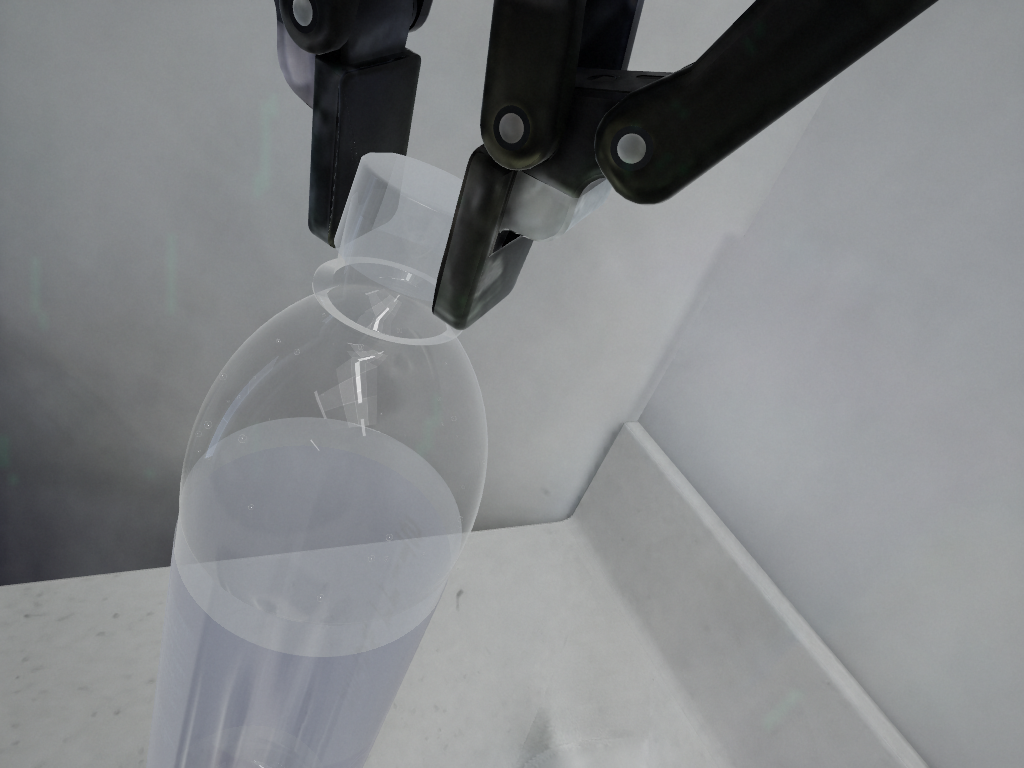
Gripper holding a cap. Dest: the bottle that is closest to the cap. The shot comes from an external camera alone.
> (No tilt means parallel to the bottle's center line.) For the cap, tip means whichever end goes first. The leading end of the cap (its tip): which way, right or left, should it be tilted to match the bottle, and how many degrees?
Right, 5°
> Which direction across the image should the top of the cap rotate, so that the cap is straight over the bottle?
Left
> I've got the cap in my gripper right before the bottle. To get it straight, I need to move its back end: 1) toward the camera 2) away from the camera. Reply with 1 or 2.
1
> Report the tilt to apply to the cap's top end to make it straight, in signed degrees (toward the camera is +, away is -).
+3°
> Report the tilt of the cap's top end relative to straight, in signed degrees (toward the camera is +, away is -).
-3°
